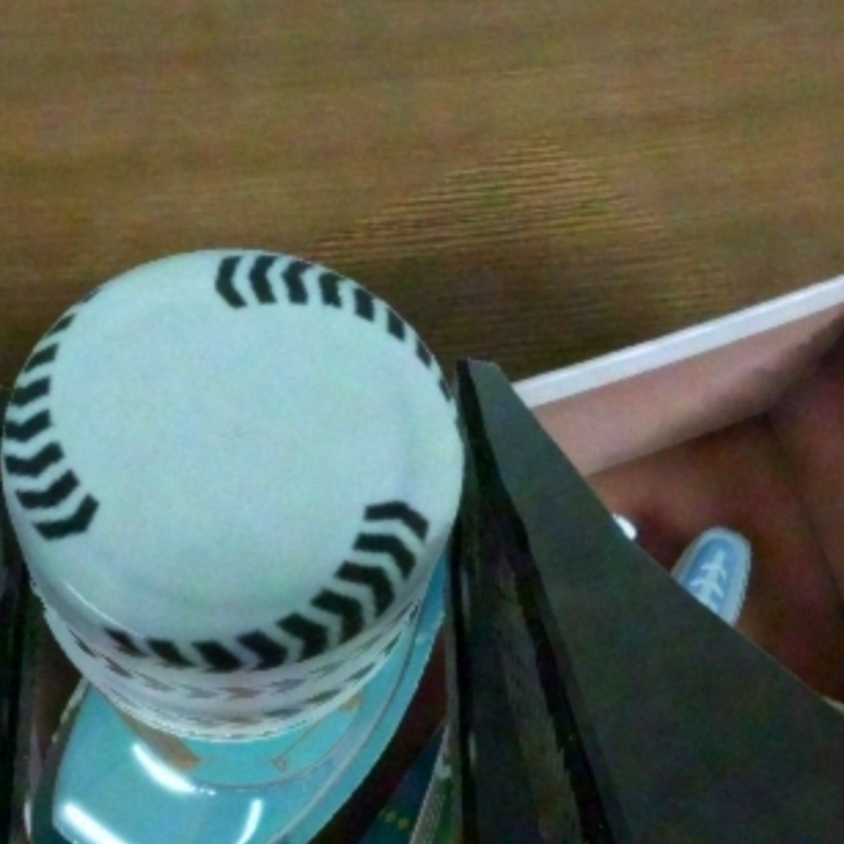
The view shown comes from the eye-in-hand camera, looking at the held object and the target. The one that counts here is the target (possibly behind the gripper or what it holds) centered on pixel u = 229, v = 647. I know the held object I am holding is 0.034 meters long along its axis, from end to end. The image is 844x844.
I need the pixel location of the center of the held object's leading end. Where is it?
(227, 573)
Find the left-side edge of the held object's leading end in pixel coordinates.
(50, 565)
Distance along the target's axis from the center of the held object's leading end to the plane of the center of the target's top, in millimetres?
Unclear from nearly end-on: probably 0 to 9 mm. A side view would help.
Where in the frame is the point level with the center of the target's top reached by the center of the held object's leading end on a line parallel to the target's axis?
(230, 583)
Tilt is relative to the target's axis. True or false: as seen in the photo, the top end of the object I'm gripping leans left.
False
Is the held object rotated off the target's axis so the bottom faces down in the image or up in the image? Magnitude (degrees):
Down, 6 deg
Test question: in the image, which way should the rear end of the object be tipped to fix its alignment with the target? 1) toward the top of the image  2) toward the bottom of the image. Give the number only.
2
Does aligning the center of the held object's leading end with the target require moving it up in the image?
No
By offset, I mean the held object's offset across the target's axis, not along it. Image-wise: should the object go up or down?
Down
